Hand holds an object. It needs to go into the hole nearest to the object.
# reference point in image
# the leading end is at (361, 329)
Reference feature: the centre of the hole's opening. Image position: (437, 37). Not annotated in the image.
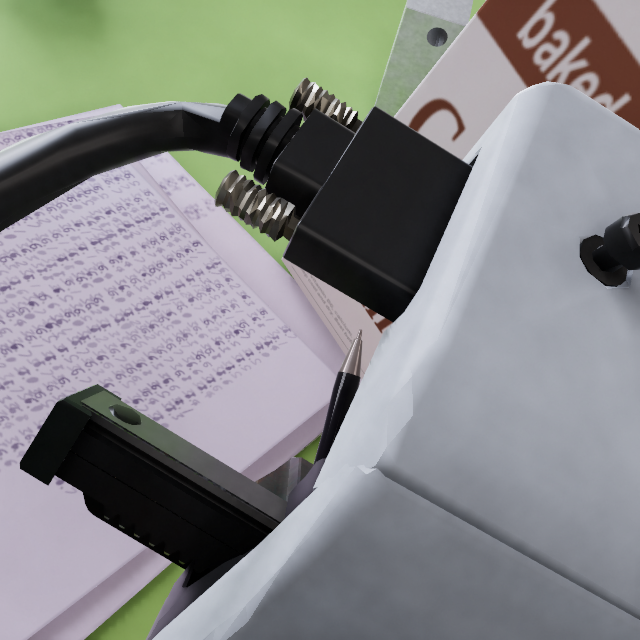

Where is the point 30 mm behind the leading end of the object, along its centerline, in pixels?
(338, 416)
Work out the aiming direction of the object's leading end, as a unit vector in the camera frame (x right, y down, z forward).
[0.26, -0.94, 0.21]
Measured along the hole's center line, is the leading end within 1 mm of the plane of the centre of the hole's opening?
no
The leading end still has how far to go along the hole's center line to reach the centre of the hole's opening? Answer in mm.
145.8 mm
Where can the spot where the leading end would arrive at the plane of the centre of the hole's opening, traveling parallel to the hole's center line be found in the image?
(432, 40)
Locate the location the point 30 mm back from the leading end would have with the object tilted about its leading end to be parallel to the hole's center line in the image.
(339, 414)
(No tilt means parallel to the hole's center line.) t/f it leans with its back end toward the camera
false
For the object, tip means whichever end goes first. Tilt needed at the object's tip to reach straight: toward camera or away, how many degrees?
Away, 11°
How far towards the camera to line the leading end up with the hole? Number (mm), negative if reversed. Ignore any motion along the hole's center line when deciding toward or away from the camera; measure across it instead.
+1.8
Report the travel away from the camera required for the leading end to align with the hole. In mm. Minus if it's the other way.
-1.8
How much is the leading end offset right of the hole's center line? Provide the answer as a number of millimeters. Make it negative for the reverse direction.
-1.6
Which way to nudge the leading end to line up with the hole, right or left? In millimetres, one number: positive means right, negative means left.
+1.6
